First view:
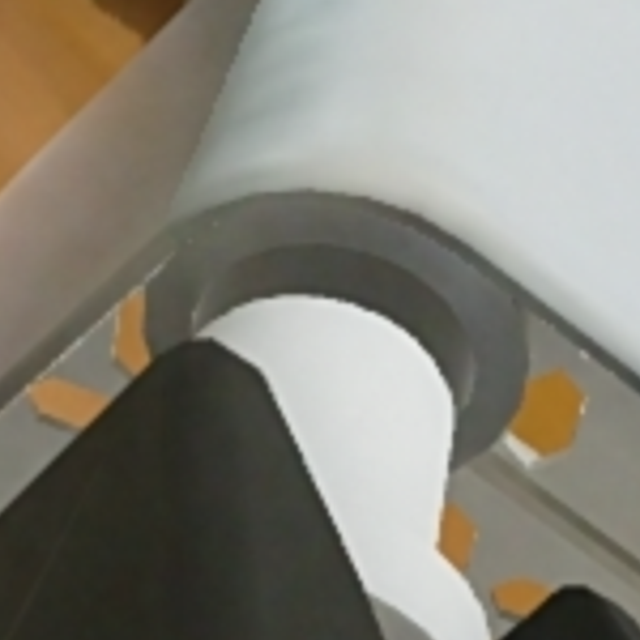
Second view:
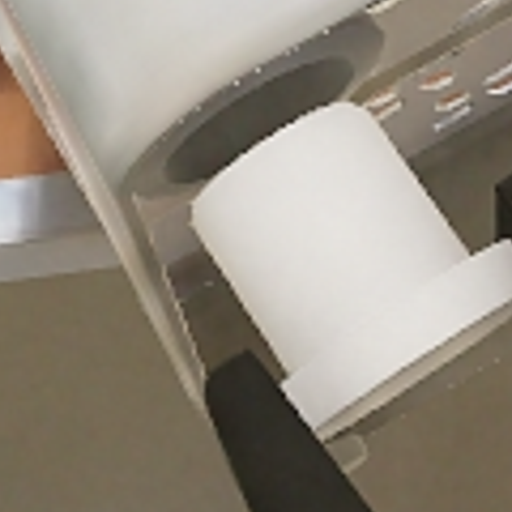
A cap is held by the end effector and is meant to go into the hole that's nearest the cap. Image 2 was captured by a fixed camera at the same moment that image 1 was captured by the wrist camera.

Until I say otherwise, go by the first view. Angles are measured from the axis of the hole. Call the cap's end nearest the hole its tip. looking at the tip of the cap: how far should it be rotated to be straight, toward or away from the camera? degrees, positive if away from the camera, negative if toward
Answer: +4°
